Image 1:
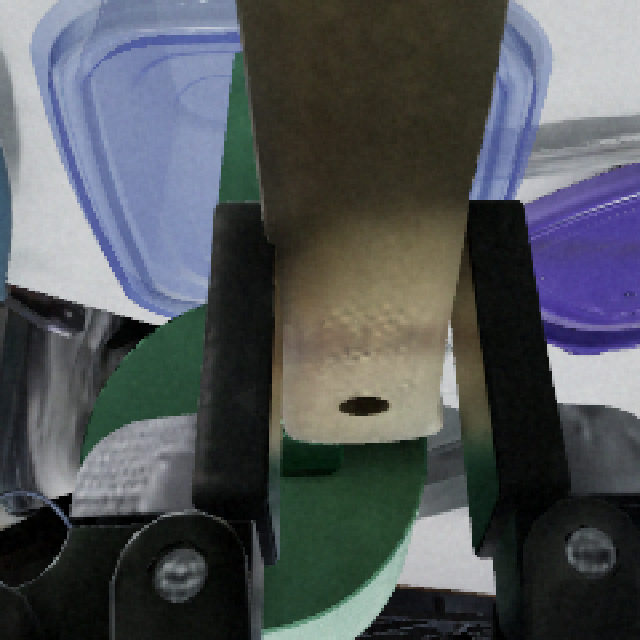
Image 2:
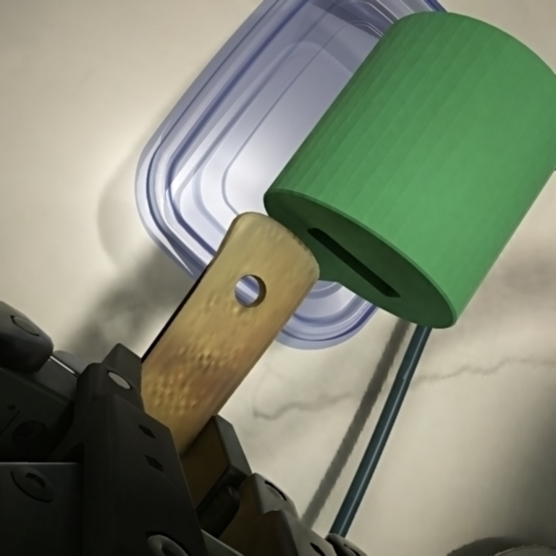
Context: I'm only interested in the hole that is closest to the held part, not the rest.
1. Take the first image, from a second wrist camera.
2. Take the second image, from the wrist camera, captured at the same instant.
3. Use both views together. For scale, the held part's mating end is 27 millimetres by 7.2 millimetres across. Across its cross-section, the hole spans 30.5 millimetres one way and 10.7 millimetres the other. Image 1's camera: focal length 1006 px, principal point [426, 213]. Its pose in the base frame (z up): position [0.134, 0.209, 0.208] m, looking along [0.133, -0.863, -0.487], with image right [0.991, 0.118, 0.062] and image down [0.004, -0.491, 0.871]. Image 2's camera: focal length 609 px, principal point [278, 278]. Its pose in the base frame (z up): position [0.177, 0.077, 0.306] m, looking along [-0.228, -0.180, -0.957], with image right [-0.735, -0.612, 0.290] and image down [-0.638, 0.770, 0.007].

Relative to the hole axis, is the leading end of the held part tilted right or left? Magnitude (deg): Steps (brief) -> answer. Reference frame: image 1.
Leading end at [364, 427]
50 mm back along its center line: [369, 296]
If it were straight, that would be at [370, 311]
The difference has a component of 0.4 px right
At about 7.53 px/mm, that's 0.4 / 7.53 = 0.1 mm
Its back end leans asin(0.1 / 50) = 0° that way
So: 0°

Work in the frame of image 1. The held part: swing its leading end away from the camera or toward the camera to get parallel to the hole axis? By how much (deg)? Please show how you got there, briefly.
Leading end at [364, 427]
50 mm back along its center line: [369, 296]
If it were straight, that would be at [370, 311]
The difference has a component of 15.6 px away from the camera
At about 6.91 px/mm, that's 15.6 / 6.91 = 2.3 mm
Its back end leans asin(2.3 / 50) = 3° that way, so its leading end points toward the camera
So: away, 3°
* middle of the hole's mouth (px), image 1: [256, 449]
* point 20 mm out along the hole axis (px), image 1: [246, 413]
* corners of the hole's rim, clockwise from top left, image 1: [169, 423], [342, 415], [344, 475], [165, 484]
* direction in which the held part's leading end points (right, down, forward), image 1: [-0.06, 0.53, 0.85]
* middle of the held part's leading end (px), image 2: [289, 230]
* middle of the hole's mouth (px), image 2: [354, 263]
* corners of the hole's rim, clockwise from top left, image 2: [304, 229], [318, 226], [404, 298], [386, 296]
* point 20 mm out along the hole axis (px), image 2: [311, 324]
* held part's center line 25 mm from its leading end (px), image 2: [232, 307]
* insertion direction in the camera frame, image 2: [0.58, -0.80, 0.17]
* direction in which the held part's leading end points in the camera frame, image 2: [0.59, -0.80, 0.13]
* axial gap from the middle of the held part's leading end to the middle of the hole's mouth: 3.7 mm
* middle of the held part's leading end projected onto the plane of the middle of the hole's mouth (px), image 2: [297, 219]
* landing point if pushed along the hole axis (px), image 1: [364, 433]
